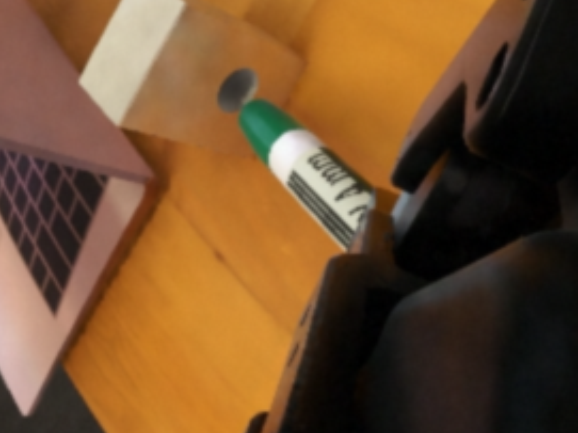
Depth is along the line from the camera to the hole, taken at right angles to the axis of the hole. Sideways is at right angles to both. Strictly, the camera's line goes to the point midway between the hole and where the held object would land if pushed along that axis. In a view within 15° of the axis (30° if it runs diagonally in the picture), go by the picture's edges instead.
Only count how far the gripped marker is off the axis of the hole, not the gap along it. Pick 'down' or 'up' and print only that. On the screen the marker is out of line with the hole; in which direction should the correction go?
up
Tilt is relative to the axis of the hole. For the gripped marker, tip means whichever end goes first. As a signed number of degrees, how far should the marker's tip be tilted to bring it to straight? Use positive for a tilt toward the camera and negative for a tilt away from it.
+21°
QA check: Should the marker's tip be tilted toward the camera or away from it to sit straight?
The tip should be tilted 21° toward the camera.
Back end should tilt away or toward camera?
away
